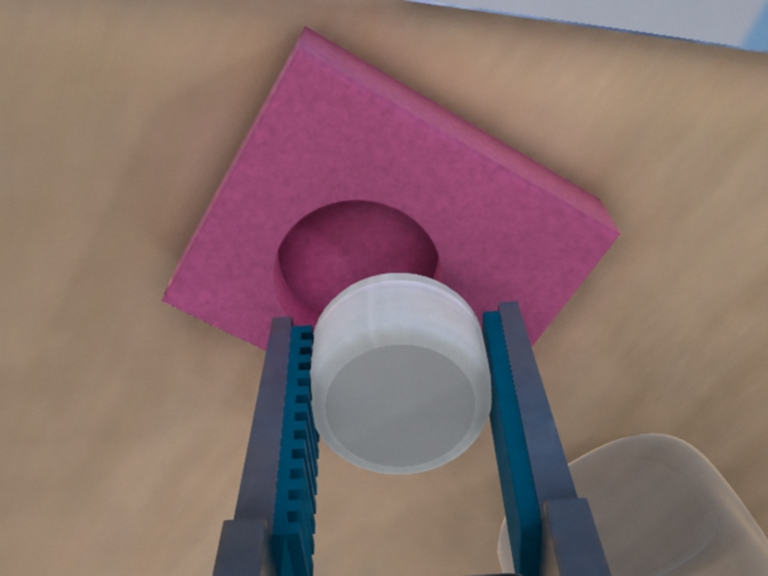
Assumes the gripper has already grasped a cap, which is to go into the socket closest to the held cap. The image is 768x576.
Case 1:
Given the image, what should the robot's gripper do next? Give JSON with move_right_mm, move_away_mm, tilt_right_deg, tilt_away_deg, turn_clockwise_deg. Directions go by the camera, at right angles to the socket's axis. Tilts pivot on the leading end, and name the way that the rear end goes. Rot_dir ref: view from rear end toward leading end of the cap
{"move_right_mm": -7.8, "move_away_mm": -5.5, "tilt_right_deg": 0, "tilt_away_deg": -1, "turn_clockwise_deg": 0}
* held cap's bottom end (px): (397, 341)
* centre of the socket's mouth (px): (357, 278)
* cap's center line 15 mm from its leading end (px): (399, 385)
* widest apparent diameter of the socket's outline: 169 px
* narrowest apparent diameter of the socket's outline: 149 px
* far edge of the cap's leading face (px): (397, 407)
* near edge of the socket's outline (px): (355, 199)
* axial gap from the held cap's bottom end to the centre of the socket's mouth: 16.3 mm
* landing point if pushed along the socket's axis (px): (395, 301)
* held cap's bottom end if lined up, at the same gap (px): (356, 317)
